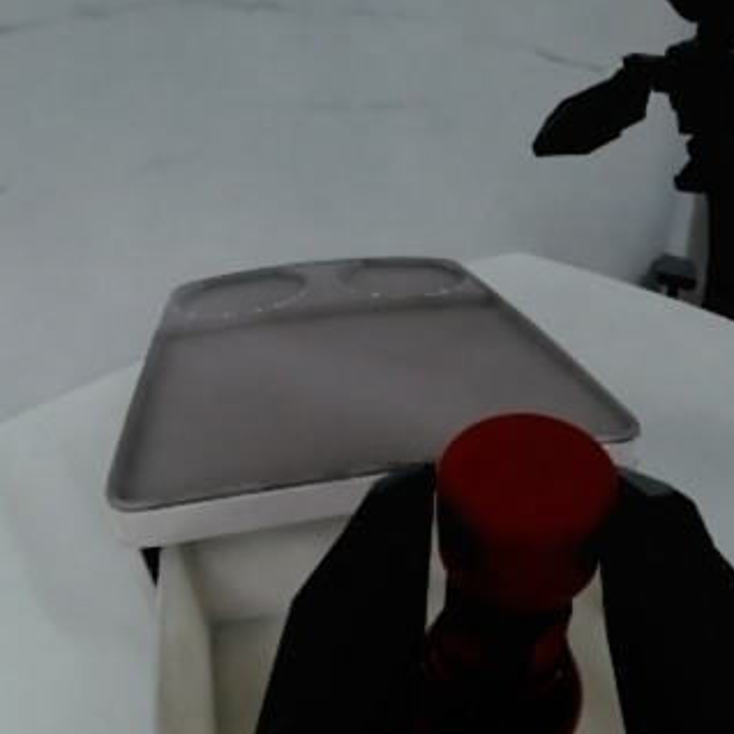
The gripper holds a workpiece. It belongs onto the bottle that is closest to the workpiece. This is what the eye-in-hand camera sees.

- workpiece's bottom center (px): (519, 543)
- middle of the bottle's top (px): (509, 586)
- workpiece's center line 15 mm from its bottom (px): (527, 488)
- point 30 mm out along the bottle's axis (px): (531, 450)
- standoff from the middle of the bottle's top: 5.7 mm
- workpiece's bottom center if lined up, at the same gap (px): (512, 564)
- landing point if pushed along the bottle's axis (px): (516, 565)

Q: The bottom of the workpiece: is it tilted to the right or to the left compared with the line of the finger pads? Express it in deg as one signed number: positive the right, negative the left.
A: -1

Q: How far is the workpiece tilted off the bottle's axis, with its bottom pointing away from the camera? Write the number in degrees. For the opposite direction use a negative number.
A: +11

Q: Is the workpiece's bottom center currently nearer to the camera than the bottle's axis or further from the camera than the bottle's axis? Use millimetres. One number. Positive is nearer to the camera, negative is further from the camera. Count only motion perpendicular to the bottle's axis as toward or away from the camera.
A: -6.1

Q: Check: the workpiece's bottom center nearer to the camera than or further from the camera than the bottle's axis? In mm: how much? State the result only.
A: 6.1 mm further

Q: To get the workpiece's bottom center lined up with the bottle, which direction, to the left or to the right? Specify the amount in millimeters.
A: 0.6 mm left
